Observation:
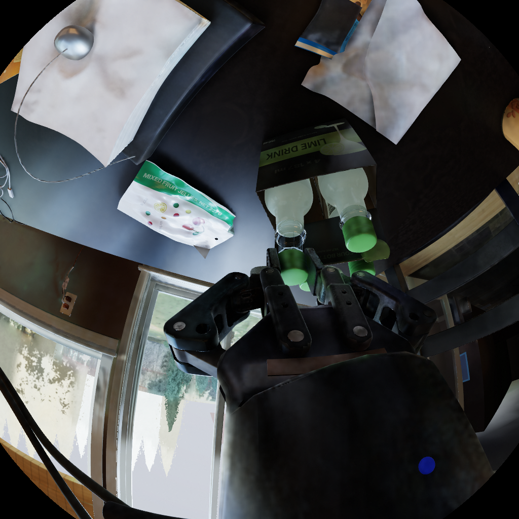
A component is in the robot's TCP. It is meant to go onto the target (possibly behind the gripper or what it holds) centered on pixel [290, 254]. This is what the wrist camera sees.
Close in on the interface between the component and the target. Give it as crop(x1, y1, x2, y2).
crop(230, 210, 330, 310)
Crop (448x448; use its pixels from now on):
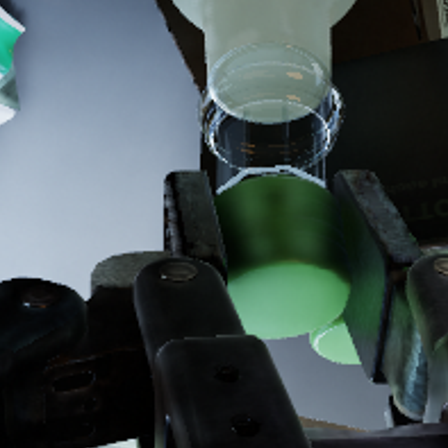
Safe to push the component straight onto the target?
Not yet. Swing the component's back end 5 degrees left and 4 degrees away from the camera, pivoting on its leading end. Then guide it straight on.
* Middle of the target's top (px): (273, 198)
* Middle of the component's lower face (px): (270, 219)
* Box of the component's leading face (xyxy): [198, 172, 341, 261]
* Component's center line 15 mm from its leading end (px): (279, 289)
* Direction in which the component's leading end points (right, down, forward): [-0.01, -0.79, 0.62]
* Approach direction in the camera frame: [0.06, -0.83, 0.55]
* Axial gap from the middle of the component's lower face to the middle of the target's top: 4.5 mm
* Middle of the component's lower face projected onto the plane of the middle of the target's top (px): (269, 198)
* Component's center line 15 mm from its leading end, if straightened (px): (271, 293)
